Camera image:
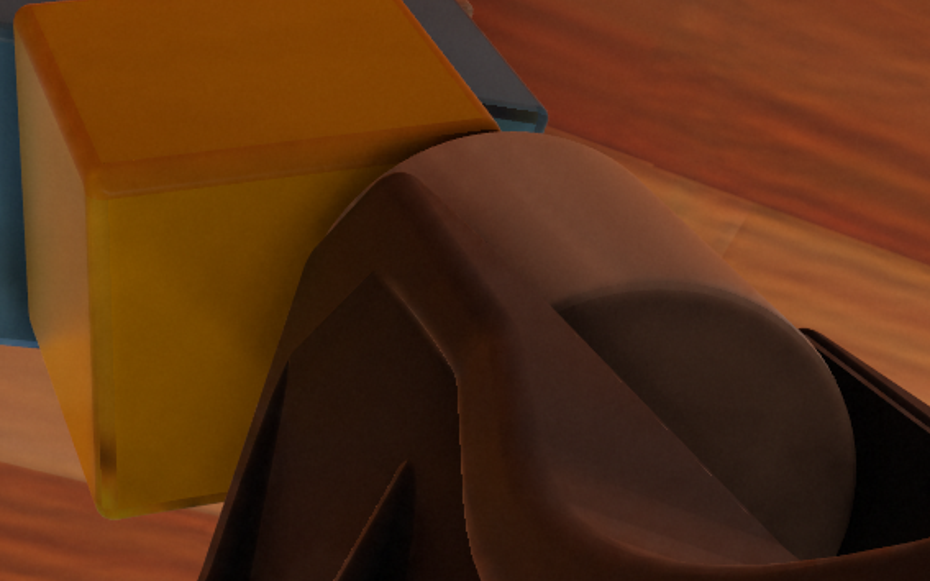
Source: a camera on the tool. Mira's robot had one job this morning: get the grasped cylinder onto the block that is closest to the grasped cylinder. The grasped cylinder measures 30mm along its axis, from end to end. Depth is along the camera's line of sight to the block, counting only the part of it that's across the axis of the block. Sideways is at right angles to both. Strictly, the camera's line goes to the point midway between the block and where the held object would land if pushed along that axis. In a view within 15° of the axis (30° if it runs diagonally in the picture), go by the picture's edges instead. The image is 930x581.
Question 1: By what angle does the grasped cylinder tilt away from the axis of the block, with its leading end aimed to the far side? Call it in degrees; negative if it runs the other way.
12
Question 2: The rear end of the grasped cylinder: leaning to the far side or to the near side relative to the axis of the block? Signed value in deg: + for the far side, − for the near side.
-12
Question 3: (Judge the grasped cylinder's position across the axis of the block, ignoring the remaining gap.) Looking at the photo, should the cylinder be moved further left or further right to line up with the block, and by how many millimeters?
Further left, 12.0 mm
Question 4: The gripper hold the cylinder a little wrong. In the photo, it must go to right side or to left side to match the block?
Left side
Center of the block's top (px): (300, 334)
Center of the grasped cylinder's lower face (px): (491, 324)
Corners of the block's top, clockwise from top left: (86, 179), (509, 127), (486, 467), (99, 531)
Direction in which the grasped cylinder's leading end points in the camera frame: [-0.22, -0.35, 0.91]
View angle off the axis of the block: 36 degrees
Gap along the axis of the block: 4.3 mm
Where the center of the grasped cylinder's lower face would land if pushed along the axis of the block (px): (471, 293)
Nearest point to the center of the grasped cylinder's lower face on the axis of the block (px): (317, 366)
